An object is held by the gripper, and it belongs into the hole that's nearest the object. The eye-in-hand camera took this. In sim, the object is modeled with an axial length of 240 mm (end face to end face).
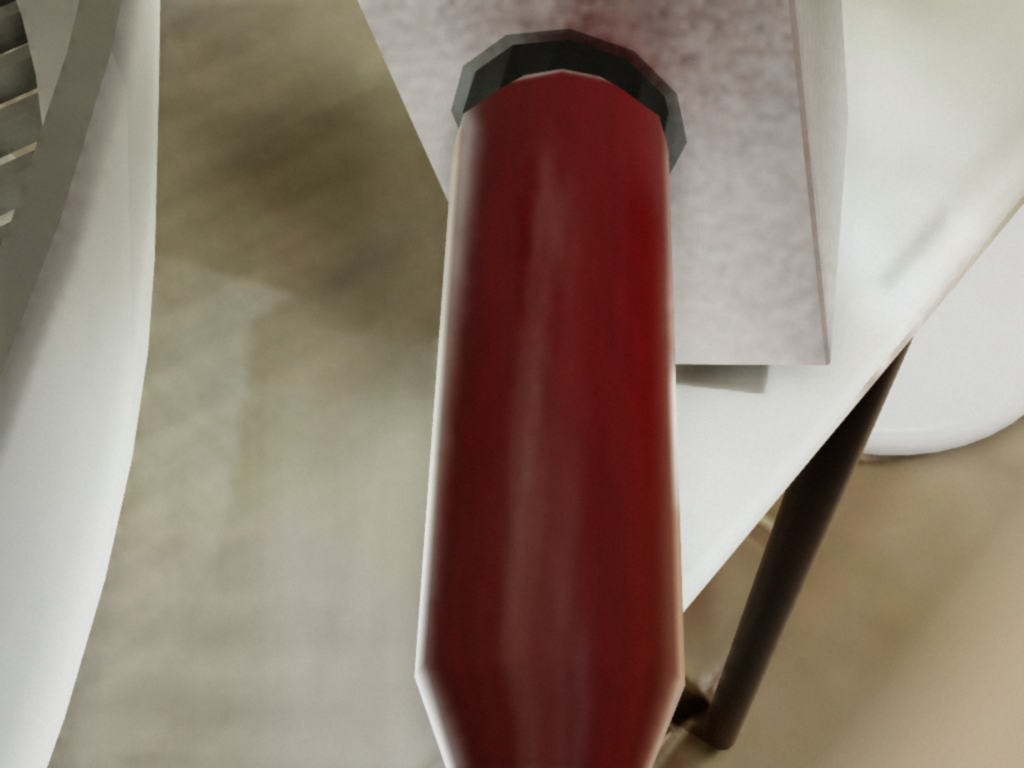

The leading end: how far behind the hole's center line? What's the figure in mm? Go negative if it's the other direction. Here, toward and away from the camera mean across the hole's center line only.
-2.5
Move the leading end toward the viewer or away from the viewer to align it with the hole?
away
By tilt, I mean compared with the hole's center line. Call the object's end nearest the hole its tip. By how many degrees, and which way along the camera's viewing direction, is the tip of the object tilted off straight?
5.8° toward the camera
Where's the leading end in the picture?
[561, 117]
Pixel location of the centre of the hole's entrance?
[567, 126]
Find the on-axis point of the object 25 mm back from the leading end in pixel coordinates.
[556, 340]
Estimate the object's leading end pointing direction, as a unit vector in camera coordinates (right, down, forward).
[0.04, -0.90, 0.44]
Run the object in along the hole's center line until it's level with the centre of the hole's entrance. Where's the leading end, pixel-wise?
[563, 106]
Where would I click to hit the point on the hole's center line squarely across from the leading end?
[564, 137]
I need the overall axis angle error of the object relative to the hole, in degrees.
12.4
